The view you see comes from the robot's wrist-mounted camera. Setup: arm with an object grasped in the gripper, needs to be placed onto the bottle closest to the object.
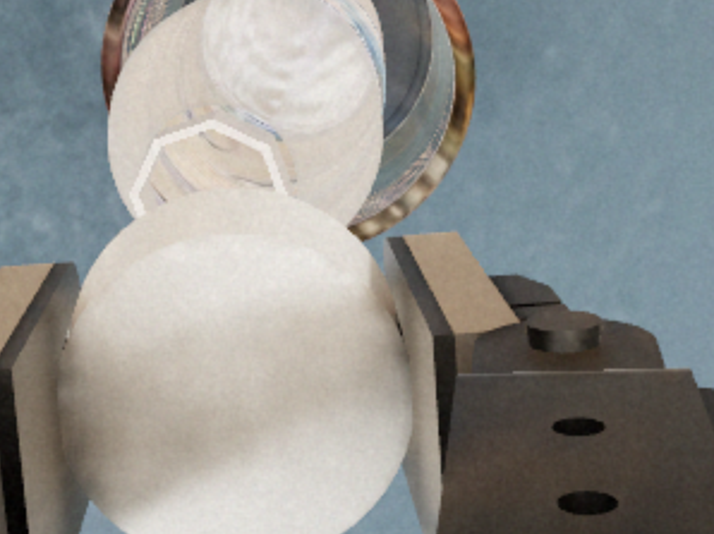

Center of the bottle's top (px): x=209, y=199
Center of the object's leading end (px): x=235, y=345
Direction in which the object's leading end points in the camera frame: [-0.02, -0.25, 0.97]
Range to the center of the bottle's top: 23.6 cm
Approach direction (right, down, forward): [0.07, -0.16, 0.99]

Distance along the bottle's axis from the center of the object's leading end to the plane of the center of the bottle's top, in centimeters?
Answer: Hard to tell from nearly end-on: roughly 9.00 to 11.40 cm. A look from the side would help.
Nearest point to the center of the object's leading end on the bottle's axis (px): x=96, y=404
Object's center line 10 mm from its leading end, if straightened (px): x=224, y=379
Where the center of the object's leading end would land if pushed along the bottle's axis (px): x=293, y=161

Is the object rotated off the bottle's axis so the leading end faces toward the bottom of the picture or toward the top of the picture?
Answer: Up

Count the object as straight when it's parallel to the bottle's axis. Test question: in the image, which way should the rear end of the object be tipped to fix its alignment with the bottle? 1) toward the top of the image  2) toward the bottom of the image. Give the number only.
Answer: 1

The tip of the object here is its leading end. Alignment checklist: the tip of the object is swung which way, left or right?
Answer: left

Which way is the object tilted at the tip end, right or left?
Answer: Left

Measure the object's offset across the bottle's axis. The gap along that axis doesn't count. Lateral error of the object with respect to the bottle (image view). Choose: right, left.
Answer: Right

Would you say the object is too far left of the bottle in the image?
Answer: No

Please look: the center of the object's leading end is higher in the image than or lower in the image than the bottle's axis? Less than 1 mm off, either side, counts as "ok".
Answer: Higher

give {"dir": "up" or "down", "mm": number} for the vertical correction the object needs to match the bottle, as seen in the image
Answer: {"dir": "down", "mm": 6.1}
